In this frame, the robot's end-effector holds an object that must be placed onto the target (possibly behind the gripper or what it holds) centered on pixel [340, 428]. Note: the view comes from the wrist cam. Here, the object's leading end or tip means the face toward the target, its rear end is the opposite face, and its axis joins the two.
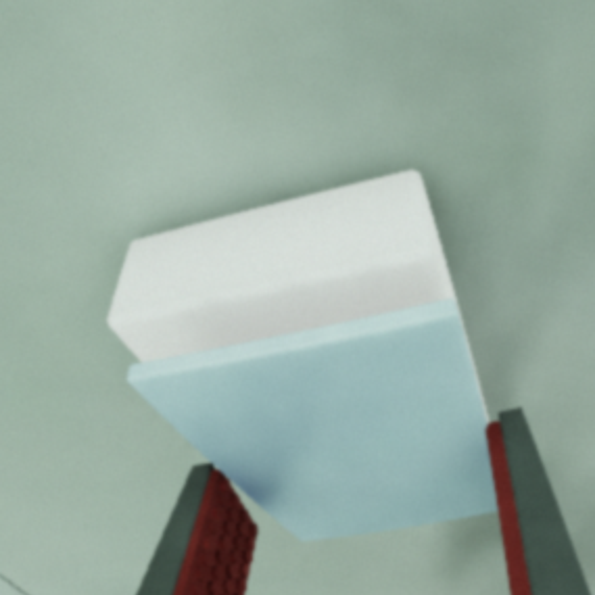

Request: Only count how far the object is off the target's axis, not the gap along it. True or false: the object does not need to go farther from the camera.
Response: False
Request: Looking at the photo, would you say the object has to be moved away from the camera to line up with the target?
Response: Yes
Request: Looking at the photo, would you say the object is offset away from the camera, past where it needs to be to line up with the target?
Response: No
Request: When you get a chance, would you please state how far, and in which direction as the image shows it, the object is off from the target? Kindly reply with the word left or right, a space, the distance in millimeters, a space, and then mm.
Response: right 3 mm
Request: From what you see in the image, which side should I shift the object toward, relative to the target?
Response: The left
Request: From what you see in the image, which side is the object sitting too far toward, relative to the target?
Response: The right
